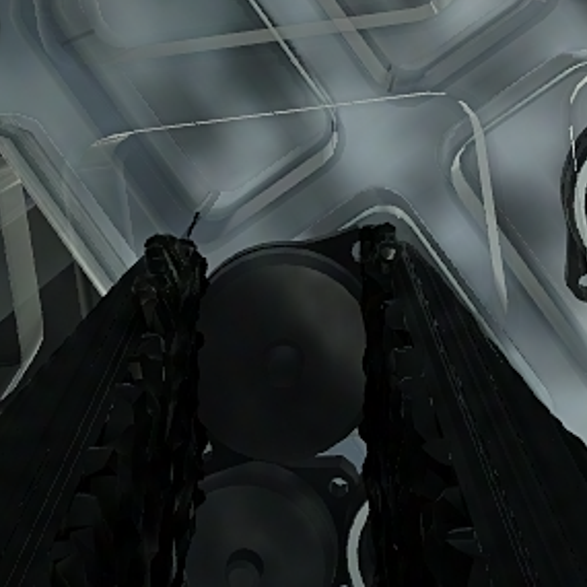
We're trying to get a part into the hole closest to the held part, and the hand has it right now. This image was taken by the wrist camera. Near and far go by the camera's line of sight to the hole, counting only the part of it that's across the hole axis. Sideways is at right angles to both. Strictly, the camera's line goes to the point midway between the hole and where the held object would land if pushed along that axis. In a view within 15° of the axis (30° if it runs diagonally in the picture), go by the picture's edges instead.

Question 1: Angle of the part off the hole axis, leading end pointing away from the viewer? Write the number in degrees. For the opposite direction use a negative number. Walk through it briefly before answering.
Leading end at (282, 343)
10 mm back along its center line: (283, 371)
If it were straight, that would be at (265, 386)
The difference has a component of 20.7 px toward the viewer
At about 11.4 px/mm, that's 20.7 / 11.4 = 1.8 mm
Its tail end leans asin(1.8 / 10) = 10° that way, so its leading end points away from the viewer
So: +10
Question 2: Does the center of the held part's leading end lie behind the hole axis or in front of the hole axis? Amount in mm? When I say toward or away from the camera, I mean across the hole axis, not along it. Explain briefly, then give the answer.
Leading end at (282, 343), hole at (285, 246)
Gap along the axis ≈ 4.9 mm
Pushed straight in, it lands at (290, 325)
Its miss has a component of 69.2 px away from the viewer
Scale that way ≈ 9.88 px/mm
Offset = 69.2 / 9.88 = 7.0 mm
So: behind, 7.0 mm
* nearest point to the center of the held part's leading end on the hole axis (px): (278, 260)
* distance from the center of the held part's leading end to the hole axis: 7.9 mm
